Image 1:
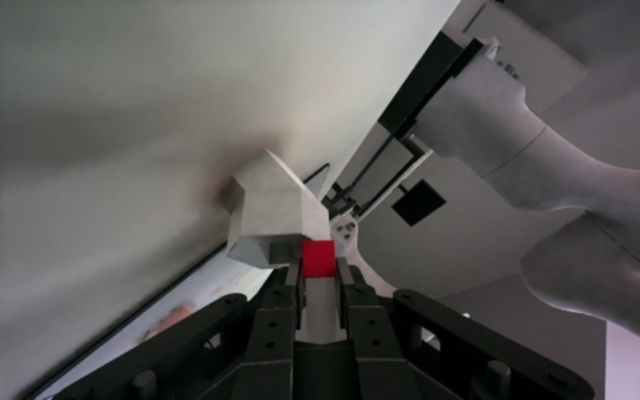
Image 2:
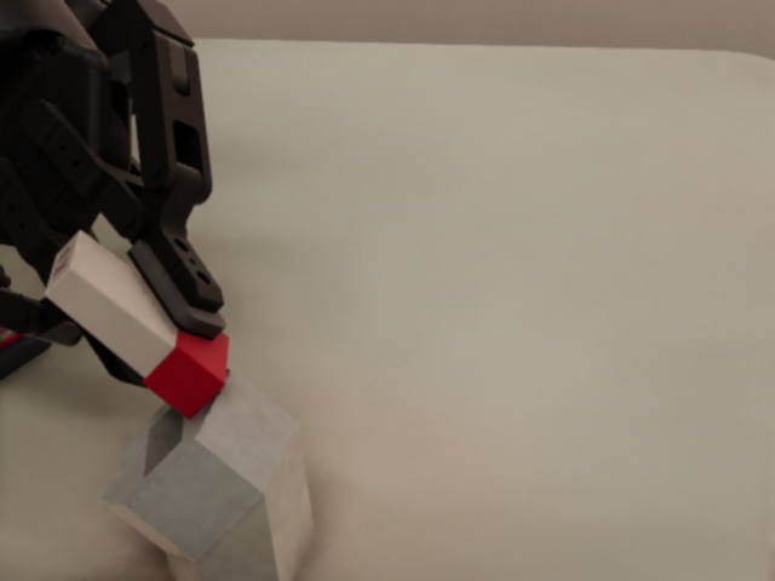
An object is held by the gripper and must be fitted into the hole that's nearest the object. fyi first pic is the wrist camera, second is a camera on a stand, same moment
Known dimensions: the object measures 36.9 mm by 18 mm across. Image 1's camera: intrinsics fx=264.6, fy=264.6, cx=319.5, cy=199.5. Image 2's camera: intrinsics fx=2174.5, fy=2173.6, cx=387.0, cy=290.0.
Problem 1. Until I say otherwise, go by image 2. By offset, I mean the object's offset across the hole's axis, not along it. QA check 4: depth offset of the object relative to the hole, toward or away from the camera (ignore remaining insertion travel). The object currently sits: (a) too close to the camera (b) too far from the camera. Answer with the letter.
a

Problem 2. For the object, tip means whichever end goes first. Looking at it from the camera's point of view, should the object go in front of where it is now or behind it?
behind

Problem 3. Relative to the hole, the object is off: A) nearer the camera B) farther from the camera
A

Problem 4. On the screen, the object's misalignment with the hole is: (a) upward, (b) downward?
(a) upward
